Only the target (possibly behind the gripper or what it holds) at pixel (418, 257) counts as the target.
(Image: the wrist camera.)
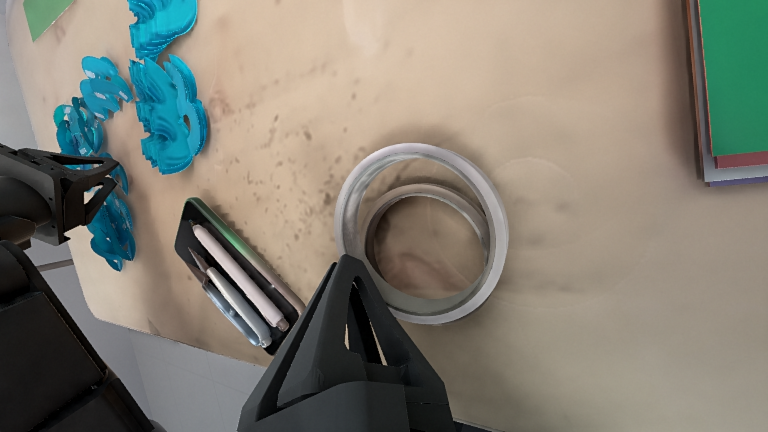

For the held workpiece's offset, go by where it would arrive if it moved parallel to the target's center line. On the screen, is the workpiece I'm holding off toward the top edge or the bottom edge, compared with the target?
top
